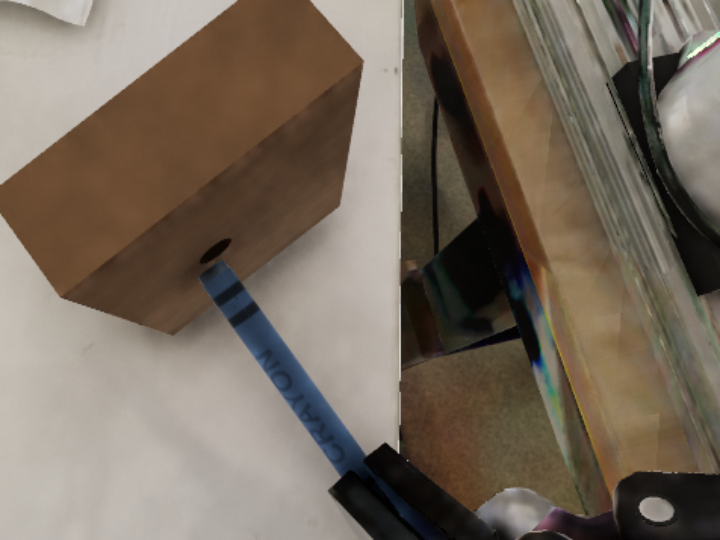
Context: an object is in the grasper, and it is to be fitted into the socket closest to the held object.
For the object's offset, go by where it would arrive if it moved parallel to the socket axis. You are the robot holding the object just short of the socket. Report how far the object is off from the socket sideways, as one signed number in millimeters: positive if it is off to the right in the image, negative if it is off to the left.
-3.4 mm

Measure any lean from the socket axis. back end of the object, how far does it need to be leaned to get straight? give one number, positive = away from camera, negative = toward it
-12°

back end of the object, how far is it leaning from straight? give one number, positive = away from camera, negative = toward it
+12°

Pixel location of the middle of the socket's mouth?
(215, 251)

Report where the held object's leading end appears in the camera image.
(209, 267)

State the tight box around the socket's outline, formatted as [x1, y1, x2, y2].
[199, 238, 231, 264]

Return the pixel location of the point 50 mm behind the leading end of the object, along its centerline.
(335, 441)

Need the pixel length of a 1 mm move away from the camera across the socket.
1.2

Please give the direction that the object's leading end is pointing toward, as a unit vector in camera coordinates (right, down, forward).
[-0.58, -0.81, -0.05]

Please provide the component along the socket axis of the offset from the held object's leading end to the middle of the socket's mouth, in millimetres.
2.4 mm

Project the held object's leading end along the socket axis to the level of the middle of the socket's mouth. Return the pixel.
(203, 259)

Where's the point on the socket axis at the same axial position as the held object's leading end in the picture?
(221, 259)
